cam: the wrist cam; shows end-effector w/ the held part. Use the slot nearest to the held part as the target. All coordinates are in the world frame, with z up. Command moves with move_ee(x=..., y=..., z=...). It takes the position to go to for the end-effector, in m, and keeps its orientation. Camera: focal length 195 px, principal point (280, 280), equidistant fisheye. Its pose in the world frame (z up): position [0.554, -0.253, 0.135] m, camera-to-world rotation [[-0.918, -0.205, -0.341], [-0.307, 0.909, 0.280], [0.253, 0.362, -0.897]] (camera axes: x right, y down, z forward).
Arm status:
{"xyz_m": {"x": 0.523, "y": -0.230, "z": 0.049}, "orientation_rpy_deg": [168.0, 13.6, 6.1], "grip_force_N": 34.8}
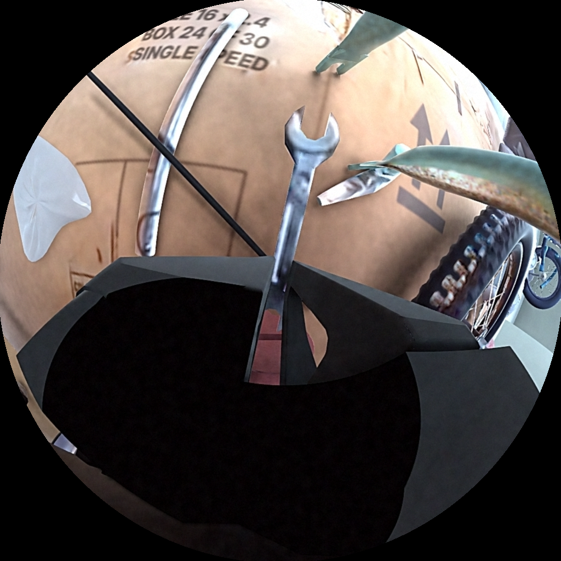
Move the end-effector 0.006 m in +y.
move_ee(x=0.523, y=-0.224, z=0.049)
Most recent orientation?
[168.0, 13.6, 6.1]
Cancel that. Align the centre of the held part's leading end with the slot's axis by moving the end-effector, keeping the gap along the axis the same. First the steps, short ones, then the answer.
Now at {"x": 0.523, "y": -0.230, "z": 0.049}
Move by {"x": -0.001, "y": 0.000, "z": -0.003}
x: 0.523 - 0.001 = 0.522
y: -0.230 + 0.000 = -0.230
z: 0.049 - 0.003 = 0.046
Answer: move_ee(x=0.522, y=-0.230, z=0.046)
